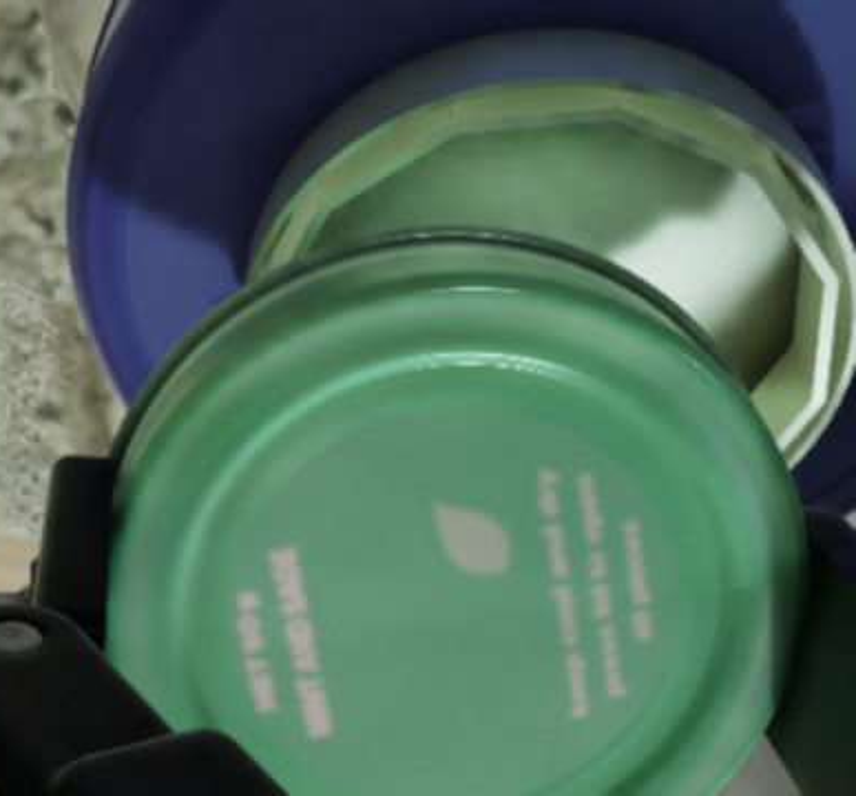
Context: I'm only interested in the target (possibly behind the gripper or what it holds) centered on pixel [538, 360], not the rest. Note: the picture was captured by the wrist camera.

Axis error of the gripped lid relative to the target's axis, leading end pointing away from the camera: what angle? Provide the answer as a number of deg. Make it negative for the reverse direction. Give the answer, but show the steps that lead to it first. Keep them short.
Leading end at (430, 557)
10 mm back along its center line: (445, 599)
If it were straight, that would be at (431, 625)
The difference has a component of 21.3 px toward the camera
At about 7.03 px/mm, that's 21.3 / 7.03 = 3.0 mm
Its tail end leans asin(3.0 / 10) = 17° that way, so its leading end points away from the camera
Answer: 17

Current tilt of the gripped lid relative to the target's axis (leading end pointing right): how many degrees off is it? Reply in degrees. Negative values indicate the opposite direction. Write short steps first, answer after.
Leading end at (430, 557)
10 mm back along its center line: (445, 599)
If it were straight, that would be at (431, 625)
The difference has a component of 16.0 px right
At about 10.05 px/mm, that's 16.0 / 10.05 = 1.6 mm
Its tail end leans asin(1.6 / 10) = 9° that way, so its leading end points left
Answer: -9

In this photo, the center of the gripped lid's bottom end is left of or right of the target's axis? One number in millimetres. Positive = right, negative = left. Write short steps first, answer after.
Leading end at (430, 557), target at (538, 360)
Gap along the axis ≈ 20.9 mm
Pushed straight on, it lands at (429, 433)
Its miss has a component of 113.9 px left
Scale that way ≈ 8.94 px/mm
Offset = 113.9 / 8.94 = 12.7 mm
Answer: -12.7

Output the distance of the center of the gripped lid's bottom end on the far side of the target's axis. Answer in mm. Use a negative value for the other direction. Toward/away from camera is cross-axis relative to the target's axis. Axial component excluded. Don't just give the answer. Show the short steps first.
Leading end at (430, 557), target at (538, 360)
Gap along the axis ≈ 20.9 mm
Pushed straight on, it lands at (429, 433)
Its miss has a component of 67.0 px away from the camera
Scale that way ≈ 6.91 px/mm
Offset = 67.0 / 6.91 = 9.7 mm
Answer: 9.7

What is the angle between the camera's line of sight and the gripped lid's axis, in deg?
26

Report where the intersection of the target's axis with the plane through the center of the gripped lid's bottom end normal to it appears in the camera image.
(552, 482)
